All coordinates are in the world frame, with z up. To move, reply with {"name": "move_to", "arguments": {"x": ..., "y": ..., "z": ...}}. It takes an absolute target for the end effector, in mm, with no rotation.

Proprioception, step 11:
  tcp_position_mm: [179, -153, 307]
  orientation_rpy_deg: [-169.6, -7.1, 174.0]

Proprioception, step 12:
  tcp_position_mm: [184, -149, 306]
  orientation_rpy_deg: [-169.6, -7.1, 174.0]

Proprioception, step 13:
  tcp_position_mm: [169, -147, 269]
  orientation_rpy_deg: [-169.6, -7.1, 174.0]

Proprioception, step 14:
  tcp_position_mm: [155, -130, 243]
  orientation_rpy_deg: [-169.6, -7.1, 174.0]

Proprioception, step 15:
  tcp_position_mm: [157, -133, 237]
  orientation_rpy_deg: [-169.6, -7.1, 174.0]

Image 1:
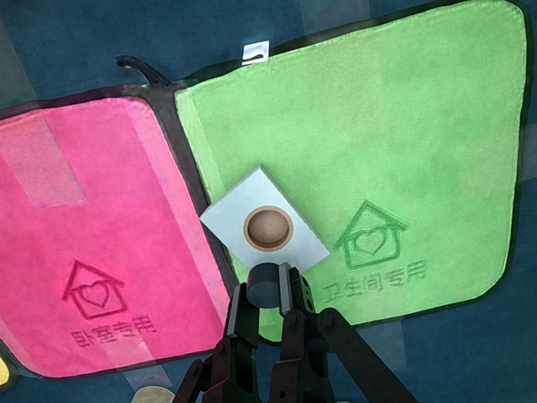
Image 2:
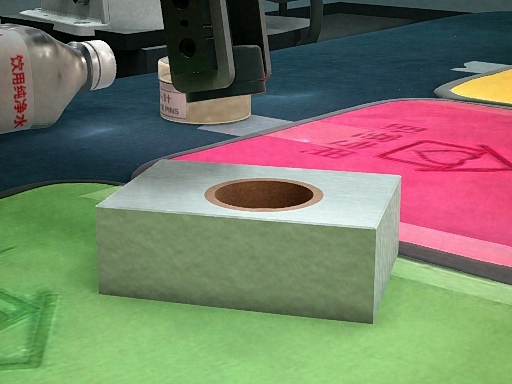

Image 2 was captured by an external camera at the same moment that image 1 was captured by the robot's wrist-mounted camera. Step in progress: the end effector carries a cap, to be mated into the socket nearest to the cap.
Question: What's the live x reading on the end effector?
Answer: 157

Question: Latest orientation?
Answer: [-169.6, -7.1, 174.0]

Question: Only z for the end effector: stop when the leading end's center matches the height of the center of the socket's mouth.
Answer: {"name": "move_to", "arguments": {"x": 157, "y": -133, "z": 207}}
